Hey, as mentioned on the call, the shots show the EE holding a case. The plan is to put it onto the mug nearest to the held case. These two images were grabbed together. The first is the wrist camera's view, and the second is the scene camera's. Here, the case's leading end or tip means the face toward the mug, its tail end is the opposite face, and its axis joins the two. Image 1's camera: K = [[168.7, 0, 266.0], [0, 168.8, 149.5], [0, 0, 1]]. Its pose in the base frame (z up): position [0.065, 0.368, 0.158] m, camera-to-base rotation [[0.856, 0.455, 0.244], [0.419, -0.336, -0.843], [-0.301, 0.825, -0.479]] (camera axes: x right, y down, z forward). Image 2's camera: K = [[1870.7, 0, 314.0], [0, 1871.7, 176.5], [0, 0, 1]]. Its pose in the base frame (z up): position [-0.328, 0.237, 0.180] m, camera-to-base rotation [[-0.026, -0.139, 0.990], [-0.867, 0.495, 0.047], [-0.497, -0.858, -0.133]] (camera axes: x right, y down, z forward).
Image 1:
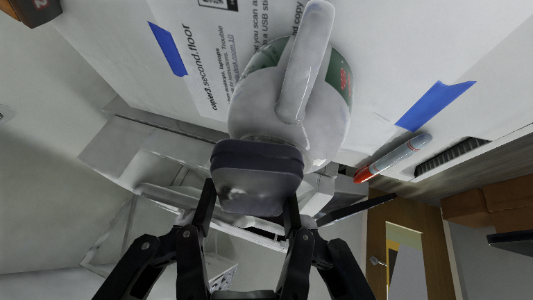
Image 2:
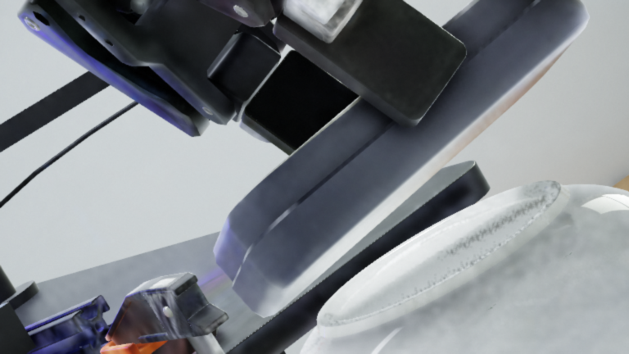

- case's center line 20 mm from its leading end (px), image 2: [369, 110]
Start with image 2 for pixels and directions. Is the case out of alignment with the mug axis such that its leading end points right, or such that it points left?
right
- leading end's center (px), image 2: [426, 173]
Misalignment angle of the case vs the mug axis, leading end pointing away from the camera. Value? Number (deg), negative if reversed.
-12
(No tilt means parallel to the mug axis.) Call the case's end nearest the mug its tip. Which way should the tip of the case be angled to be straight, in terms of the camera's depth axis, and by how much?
Away from the camera, 12°
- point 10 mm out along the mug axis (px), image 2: [417, 216]
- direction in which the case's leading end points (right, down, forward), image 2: [0.67, 0.74, -0.09]
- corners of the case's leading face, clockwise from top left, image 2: [292, 282], [609, 3], [537, 84], [256, 332]
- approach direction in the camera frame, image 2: [0.50, 0.86, 0.13]
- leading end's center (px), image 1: [255, 176]
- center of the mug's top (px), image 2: [437, 251]
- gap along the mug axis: 1.90 cm
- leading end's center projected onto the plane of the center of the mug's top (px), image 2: [466, 243]
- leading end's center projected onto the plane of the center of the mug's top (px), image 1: [262, 157]
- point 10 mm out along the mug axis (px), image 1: [270, 168]
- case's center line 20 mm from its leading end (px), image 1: [254, 198]
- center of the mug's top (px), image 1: [273, 158]
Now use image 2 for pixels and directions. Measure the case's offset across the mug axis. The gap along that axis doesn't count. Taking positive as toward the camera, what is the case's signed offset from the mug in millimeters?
+7.8 mm
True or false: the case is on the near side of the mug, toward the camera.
True
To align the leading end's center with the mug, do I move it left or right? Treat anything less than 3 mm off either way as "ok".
left
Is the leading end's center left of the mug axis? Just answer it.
no
